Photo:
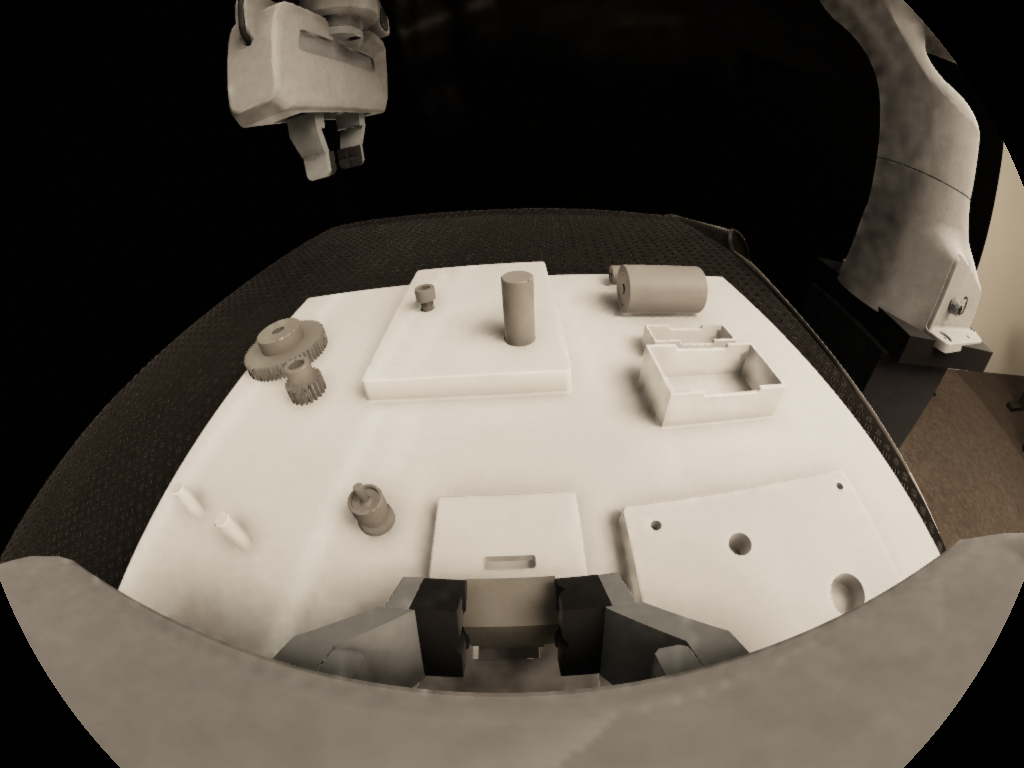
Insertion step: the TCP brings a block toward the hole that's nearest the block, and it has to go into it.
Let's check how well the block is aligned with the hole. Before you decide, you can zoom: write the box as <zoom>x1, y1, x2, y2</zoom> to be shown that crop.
<zoom>470, 560, 610, 700</zoom>
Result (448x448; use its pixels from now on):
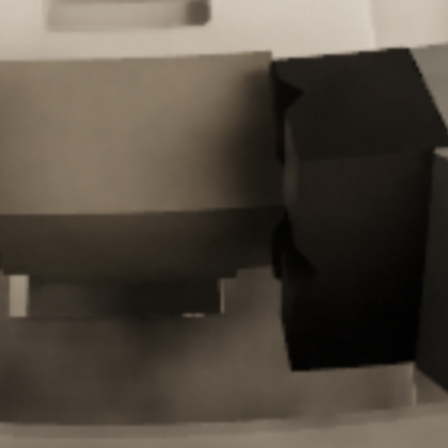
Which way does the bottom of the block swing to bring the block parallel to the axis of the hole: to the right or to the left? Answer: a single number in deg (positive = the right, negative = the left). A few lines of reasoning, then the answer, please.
Bottom at (137, 240)
20 mm back along its center line: (132, 162)
If it were straight, that would be at (124, 180)
The difference has a component of 8.0 px to the right
At about 13.72 px/mm, that's 8.0 / 13.72 = 0.6 mm
Its upper end leans asin(0.6 / 20) = 2° that way, so its bottom points to the left
Answer: 2
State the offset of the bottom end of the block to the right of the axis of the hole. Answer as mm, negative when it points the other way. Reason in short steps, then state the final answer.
Bottom at (137, 240), hole at (115, 265)
Gap along the axis ≈ 2.5 mm
Pushed straight in, it lands at (139, 246)
Its miss has a component of 23.7 px to the right
Scale that way ≈ 11.34 px/mm
Offset = 23.7 / 11.34 = 2.1 mm
Answer: 2.1
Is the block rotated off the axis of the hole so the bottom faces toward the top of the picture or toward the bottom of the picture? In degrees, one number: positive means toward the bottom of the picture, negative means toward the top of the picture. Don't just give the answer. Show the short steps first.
Bottom at (137, 240)
20 mm back along its center line: (132, 162)
If it were straight, that would be at (124, 180)
The difference has a component of 18.2 px toward the top of the picture
At about 12.36 px/mm, that's 18.2 / 12.36 = 1.5 mm
Its upper end leans asin(1.5 / 20) = 4° that way, so its bottom points toward the bottom of the picture
Answer: 4
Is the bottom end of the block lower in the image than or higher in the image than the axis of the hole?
Higher
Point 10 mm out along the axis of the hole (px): (107, 240)
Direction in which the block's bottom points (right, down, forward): [0.02, 0.83, 0.56]
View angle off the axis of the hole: 13 deg
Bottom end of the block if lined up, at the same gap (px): (113, 259)
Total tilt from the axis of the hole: 5 deg
